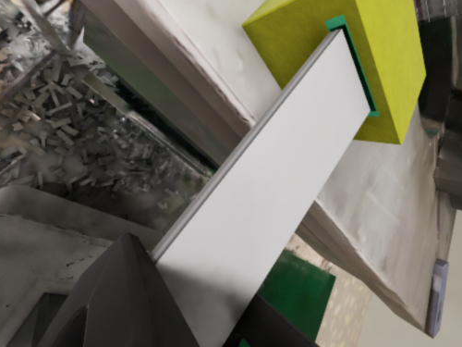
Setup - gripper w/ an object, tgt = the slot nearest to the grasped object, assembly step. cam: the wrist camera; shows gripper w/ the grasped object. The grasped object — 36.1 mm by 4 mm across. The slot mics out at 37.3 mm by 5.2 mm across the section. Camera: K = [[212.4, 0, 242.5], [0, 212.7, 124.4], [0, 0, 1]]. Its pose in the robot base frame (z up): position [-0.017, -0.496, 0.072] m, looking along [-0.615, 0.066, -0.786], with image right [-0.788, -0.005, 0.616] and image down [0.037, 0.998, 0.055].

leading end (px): x=352, y=75
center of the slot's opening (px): x=355, y=74
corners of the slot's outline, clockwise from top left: x=328, y=29, x=345, y=24, x=376, y=111, x=362, y=111
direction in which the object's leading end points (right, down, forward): [0.62, -0.74, 0.27]
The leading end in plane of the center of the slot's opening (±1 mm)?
yes
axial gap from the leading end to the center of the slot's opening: 0.5 mm
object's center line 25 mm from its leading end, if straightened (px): x=323, y=128
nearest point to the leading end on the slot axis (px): x=354, y=75
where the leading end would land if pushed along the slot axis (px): x=353, y=74
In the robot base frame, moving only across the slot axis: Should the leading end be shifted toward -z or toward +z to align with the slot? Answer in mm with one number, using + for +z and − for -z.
0.6
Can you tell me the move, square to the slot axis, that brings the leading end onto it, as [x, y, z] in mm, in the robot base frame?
[-0.1, 0.1, 0.6]
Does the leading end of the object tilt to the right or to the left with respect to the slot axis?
right
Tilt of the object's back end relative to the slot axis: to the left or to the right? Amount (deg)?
5 degrees left
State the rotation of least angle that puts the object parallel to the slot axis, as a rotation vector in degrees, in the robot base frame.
[5, -5, -1]
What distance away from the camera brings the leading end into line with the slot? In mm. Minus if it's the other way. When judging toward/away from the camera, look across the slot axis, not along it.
-0.3
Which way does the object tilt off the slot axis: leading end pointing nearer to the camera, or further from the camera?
nearer
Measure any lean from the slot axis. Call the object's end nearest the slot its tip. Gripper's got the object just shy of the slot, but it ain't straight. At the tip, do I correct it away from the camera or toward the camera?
Away
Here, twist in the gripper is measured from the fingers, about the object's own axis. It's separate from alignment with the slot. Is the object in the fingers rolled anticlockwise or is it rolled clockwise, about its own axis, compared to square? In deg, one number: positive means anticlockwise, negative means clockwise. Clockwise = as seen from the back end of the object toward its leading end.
-2
